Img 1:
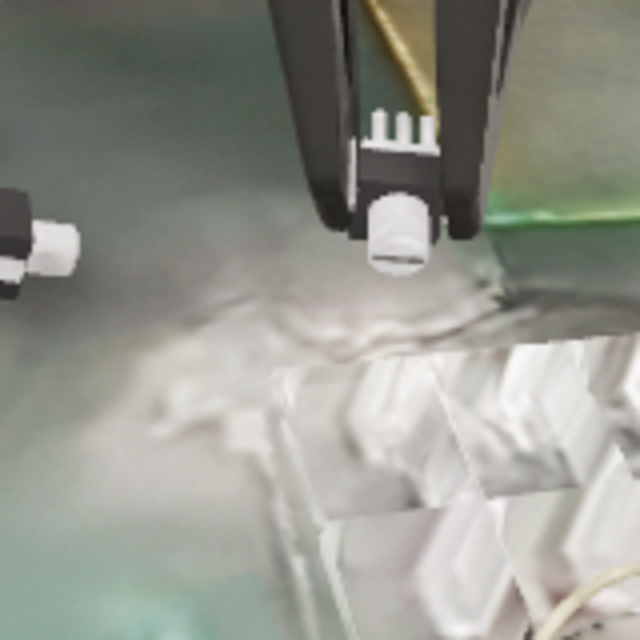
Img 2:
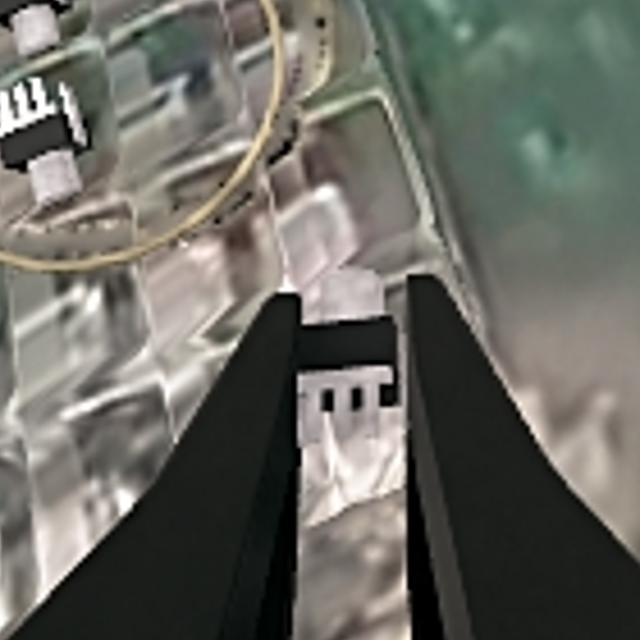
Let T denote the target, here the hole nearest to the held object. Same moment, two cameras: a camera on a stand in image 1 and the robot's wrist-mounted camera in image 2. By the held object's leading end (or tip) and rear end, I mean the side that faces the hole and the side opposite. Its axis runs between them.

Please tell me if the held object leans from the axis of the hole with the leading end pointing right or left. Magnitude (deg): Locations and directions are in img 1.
0°
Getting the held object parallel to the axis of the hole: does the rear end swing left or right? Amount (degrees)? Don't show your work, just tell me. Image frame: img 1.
0°
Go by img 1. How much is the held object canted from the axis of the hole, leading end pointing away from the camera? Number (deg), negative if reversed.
13
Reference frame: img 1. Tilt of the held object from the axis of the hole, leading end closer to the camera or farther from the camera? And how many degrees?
farther, 13°
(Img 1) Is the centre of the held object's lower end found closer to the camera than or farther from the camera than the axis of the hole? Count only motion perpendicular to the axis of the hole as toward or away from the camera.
farther
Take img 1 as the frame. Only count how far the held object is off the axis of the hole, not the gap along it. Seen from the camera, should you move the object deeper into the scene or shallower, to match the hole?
Shallower
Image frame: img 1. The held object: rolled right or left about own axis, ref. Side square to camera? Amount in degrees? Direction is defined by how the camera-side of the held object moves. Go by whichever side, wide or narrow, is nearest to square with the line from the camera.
right, 9°
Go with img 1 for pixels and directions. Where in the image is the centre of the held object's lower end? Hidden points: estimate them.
(392, 226)
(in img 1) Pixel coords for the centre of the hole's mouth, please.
(373, 436)
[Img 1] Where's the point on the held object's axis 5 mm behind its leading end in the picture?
(398, 196)
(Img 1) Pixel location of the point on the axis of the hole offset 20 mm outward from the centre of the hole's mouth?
(404, 301)
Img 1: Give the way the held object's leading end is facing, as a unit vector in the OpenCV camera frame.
[-0.22, 0.66, 0.72]
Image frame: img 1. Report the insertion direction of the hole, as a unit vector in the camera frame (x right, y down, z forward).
[-0.24, 0.80, 0.55]
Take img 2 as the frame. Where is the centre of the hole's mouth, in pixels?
(396, 361)
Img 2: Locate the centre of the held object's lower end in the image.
(363, 384)
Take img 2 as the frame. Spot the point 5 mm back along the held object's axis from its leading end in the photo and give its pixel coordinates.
(352, 364)
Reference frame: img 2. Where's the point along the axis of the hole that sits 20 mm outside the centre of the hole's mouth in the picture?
(354, 330)
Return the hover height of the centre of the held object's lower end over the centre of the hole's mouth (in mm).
25 mm
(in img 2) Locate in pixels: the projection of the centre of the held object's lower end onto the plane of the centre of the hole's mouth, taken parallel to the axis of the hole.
(416, 415)
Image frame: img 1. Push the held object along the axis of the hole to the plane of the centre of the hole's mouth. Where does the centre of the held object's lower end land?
(355, 397)
